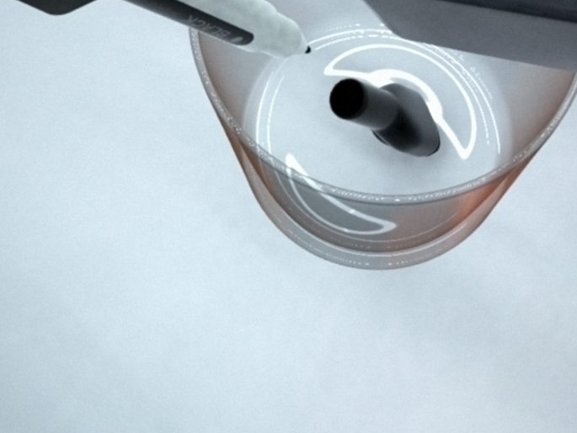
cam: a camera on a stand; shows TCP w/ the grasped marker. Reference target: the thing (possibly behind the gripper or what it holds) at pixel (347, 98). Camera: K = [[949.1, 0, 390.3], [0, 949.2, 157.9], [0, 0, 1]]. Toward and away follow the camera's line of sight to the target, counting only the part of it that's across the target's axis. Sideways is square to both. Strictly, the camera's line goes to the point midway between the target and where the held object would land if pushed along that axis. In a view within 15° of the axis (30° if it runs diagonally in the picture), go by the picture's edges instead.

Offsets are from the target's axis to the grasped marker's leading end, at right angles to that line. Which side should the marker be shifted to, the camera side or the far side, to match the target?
The camera side, 3.5 mm.
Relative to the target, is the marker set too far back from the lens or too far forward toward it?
Too far back from the lens, 3.5 mm.
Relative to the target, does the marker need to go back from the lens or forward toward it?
Forward toward the lens, 3.5 mm.
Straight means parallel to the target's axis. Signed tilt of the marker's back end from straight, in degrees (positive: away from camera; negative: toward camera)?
-3.7°
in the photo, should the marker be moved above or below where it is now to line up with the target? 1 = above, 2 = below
2
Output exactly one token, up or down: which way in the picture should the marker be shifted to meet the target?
down
